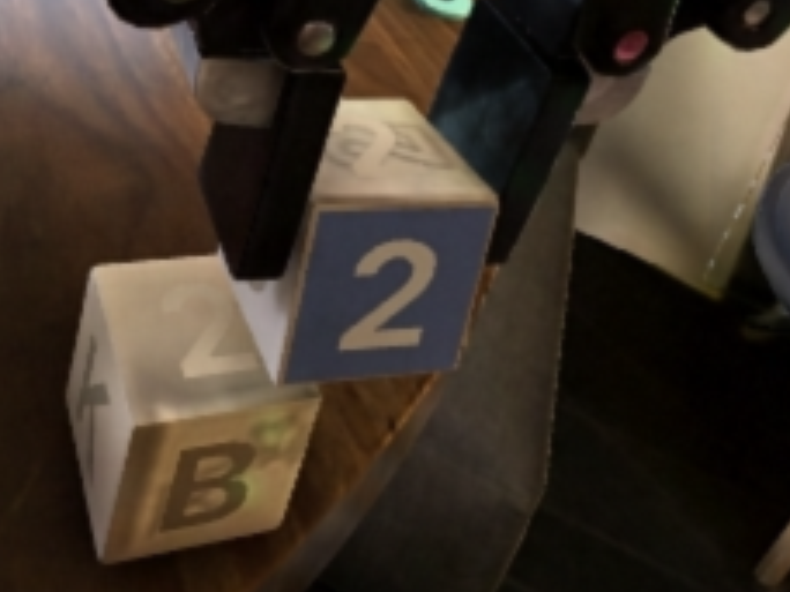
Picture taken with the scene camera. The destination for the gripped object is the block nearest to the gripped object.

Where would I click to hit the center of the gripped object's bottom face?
[329, 311]
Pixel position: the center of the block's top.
[202, 326]
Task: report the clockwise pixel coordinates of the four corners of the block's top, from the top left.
[89, 262], [256, 247], [326, 396], [132, 427]
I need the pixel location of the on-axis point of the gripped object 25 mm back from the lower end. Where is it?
[360, 170]
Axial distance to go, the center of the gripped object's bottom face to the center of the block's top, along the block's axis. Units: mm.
4.0 mm
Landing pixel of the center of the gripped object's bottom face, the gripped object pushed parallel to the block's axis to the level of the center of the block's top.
[323, 330]
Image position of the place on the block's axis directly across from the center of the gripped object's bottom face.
[207, 306]
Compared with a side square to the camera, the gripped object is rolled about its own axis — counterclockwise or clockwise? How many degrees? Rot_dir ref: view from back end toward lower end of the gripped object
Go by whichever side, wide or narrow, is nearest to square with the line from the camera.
Counterclockwise, 30.8°
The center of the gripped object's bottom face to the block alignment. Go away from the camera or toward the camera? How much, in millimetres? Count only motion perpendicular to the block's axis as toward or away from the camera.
Toward, 8.0 mm
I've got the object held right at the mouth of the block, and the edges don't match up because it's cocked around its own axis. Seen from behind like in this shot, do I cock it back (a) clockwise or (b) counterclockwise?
b
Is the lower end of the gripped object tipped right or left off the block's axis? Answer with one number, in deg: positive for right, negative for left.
4.0
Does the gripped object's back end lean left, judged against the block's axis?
Yes
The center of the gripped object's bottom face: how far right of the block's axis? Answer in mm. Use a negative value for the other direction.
18.1
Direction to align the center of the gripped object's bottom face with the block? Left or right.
Left
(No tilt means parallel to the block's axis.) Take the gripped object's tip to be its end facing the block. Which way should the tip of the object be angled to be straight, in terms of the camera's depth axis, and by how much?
Away from the camera, 6.8°
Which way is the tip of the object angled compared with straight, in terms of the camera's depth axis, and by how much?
Toward the camera, 6.8°
